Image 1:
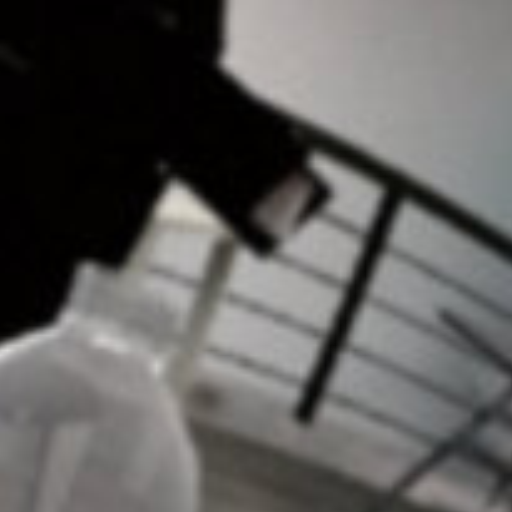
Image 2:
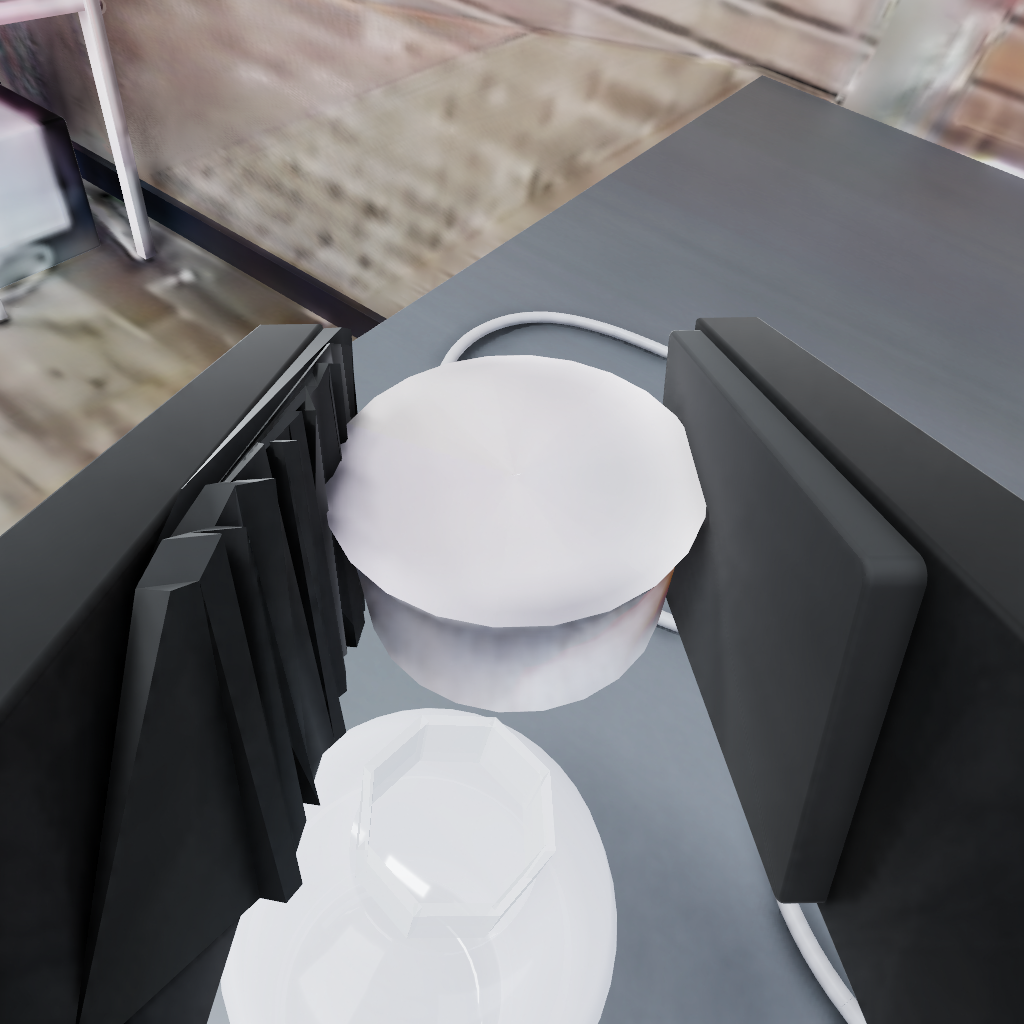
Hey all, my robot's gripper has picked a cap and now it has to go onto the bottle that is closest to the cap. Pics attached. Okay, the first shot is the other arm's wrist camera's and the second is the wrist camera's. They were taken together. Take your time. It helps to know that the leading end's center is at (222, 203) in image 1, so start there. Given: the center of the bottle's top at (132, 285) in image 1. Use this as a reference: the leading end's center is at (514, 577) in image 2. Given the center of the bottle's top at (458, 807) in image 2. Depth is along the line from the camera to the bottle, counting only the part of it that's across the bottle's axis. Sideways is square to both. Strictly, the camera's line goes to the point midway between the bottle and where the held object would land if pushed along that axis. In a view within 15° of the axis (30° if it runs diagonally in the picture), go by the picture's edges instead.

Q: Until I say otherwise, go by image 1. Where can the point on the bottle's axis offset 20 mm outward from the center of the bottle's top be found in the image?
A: (155, 215)

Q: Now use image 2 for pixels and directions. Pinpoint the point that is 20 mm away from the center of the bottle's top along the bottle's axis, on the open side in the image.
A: (479, 745)

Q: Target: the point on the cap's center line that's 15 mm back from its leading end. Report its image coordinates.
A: (515, 479)

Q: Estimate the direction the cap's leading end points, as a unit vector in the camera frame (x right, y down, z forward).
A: [0.00, 0.67, 0.74]

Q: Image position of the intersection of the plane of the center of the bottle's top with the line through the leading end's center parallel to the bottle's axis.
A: (477, 703)

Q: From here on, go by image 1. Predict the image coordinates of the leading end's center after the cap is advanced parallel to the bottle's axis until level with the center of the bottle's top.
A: (183, 313)

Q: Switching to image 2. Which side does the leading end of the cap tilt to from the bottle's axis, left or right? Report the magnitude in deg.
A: right, 10°

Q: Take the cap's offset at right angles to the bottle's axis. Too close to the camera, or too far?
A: Too far.

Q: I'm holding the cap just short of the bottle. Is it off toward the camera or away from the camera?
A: It's off away from the camera.

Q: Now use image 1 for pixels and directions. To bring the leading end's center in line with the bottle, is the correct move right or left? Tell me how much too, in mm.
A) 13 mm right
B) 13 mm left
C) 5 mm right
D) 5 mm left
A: B

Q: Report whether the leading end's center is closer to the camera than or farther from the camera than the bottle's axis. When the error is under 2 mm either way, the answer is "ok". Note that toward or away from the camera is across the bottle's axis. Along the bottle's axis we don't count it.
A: closer
